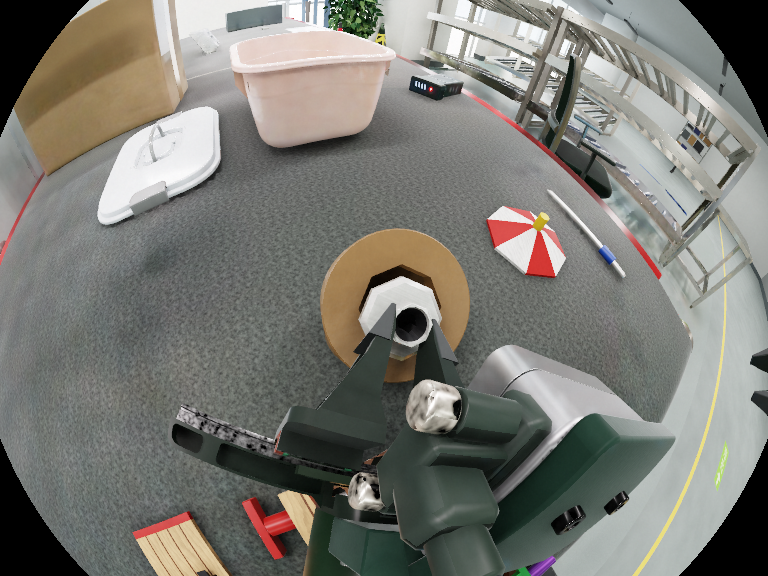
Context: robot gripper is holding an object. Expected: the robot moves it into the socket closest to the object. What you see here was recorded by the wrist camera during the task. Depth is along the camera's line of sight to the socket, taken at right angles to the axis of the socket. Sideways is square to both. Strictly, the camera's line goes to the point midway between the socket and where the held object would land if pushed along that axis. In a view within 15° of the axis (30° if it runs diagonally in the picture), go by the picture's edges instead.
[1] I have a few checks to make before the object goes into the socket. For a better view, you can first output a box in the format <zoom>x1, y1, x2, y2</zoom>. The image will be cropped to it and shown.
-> <zoom>290, 220, 500, 430</zoom>
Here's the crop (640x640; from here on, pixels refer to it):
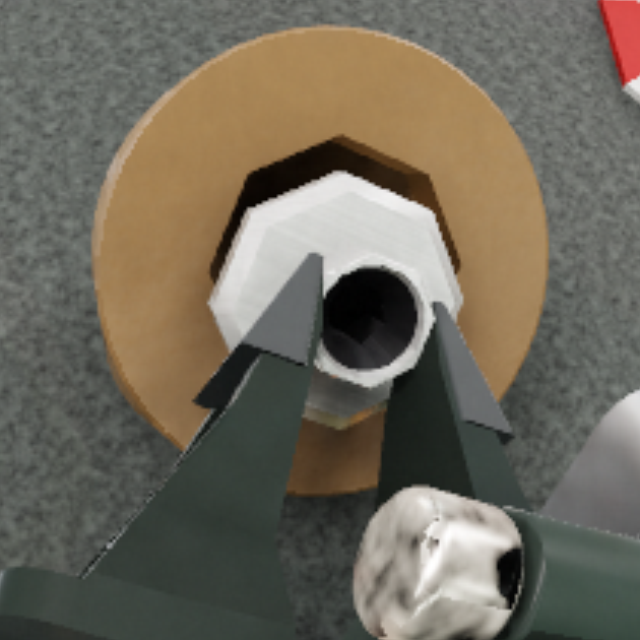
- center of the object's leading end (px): x=334, y=299
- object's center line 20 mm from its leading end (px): x=366, y=319
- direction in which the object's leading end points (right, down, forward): [-0.22, -0.07, 0.97]
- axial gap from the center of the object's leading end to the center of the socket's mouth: 8.1 mm
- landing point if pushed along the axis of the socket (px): x=322, y=293
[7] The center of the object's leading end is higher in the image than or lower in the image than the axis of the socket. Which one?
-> lower
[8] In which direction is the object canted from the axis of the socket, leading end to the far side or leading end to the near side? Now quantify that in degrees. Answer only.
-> 0°
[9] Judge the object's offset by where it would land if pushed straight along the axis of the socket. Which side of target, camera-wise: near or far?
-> Near.
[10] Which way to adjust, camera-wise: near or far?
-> Far.
